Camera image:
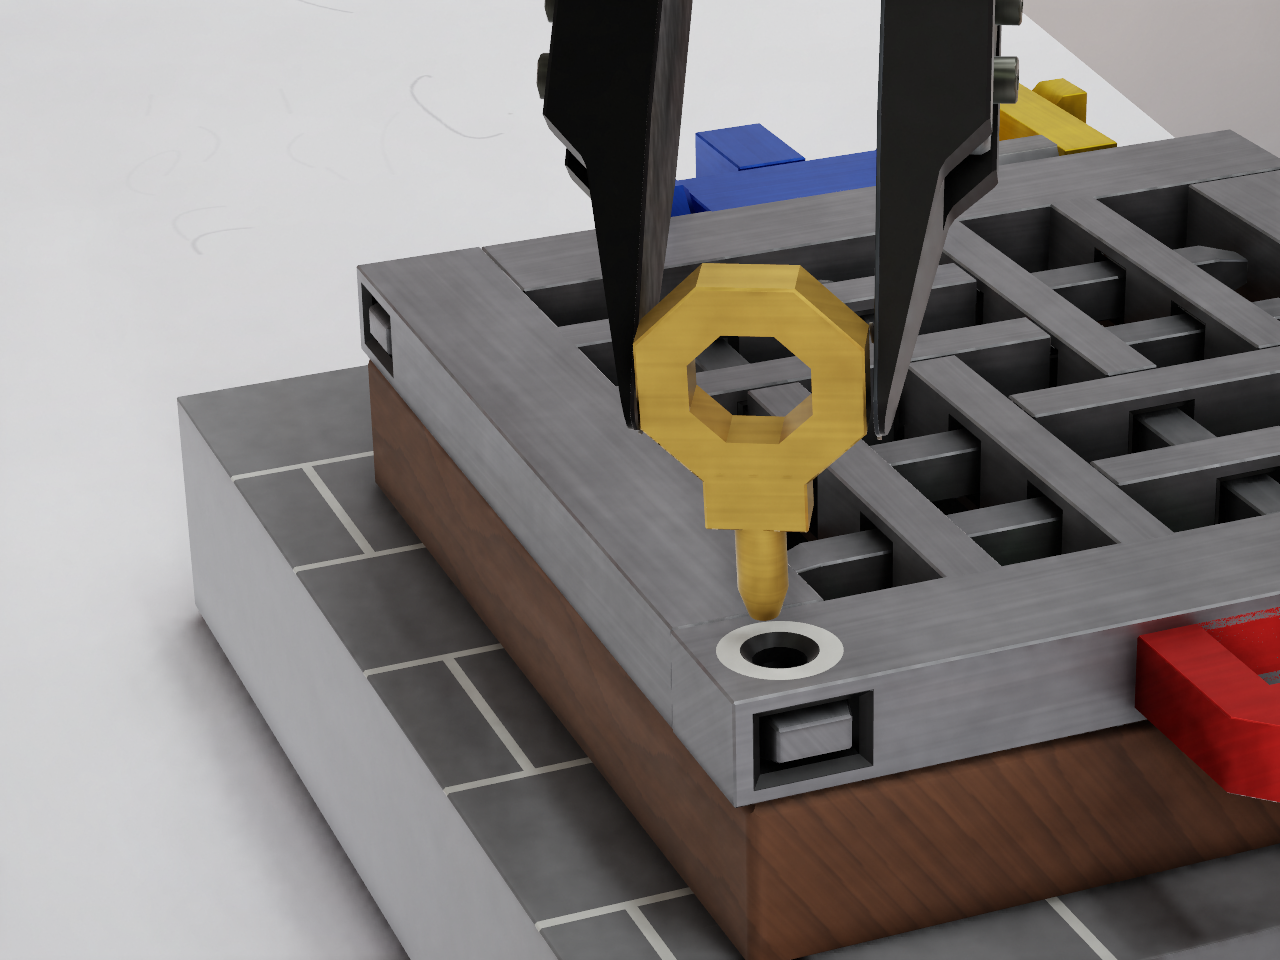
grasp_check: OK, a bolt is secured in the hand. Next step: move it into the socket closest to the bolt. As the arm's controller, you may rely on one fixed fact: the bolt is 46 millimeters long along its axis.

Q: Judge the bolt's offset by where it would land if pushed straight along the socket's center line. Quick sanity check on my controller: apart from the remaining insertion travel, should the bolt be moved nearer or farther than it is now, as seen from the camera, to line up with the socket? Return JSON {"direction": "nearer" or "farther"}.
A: {"direction": "nearer"}
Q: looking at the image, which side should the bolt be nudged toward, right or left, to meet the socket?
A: right
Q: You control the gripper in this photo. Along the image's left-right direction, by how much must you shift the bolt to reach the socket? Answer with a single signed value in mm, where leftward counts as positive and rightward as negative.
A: -1.8 mm
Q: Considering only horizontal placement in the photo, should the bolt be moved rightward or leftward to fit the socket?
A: It should be moved rightward.
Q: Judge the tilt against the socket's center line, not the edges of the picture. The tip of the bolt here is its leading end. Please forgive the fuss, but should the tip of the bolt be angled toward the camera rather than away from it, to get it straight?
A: Yes
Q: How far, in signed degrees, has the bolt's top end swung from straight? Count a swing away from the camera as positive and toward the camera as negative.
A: -7.6°
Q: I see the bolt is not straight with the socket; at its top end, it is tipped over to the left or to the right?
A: It is tipped to the left.
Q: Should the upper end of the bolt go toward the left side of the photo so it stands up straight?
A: No
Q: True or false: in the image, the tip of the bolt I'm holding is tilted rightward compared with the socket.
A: True
